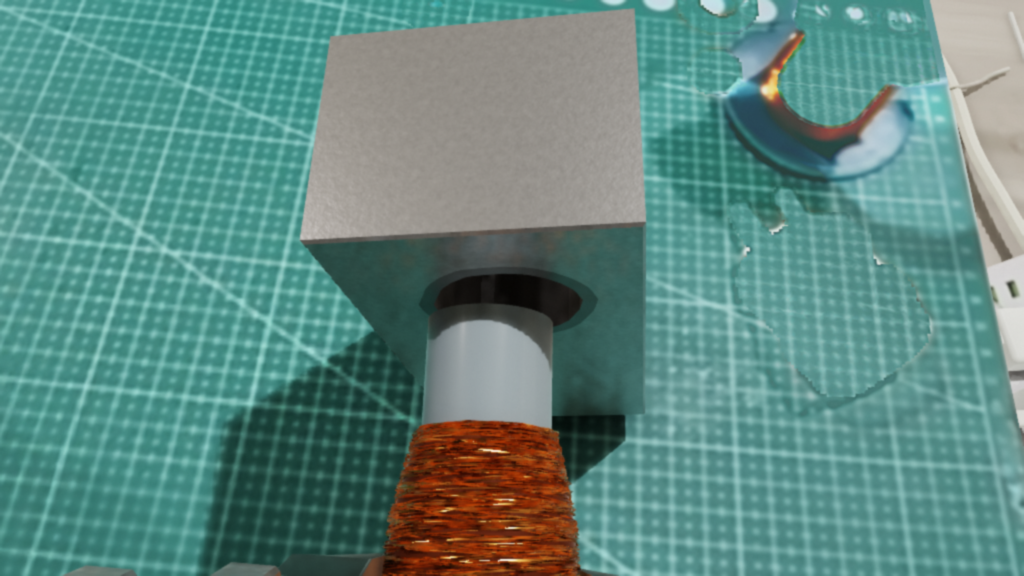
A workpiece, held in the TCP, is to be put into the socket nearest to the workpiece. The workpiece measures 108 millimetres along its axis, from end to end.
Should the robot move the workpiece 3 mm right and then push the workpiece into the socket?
No. Swing the workpiece's back end 5° closer to the camera, pivoting on its leading end. Then make that move, and push it straight in.
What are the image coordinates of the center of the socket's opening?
(508, 304)
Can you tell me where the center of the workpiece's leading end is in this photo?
(490, 322)
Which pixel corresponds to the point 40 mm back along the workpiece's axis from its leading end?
(482, 531)
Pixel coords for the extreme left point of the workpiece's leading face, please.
(428, 320)
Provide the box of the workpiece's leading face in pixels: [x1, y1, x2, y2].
[428, 303, 552, 339]
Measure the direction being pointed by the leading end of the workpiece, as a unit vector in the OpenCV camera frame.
[0.03, -0.94, 0.33]
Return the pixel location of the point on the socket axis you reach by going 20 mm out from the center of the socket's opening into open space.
(505, 400)
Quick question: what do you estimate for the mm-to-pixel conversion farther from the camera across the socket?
2.0
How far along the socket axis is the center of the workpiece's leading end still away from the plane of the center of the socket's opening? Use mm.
4 mm
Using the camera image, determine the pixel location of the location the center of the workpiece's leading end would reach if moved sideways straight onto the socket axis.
(507, 323)
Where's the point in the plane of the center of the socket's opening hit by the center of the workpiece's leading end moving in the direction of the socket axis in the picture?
(491, 303)
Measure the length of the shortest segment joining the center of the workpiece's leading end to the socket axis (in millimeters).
3 mm
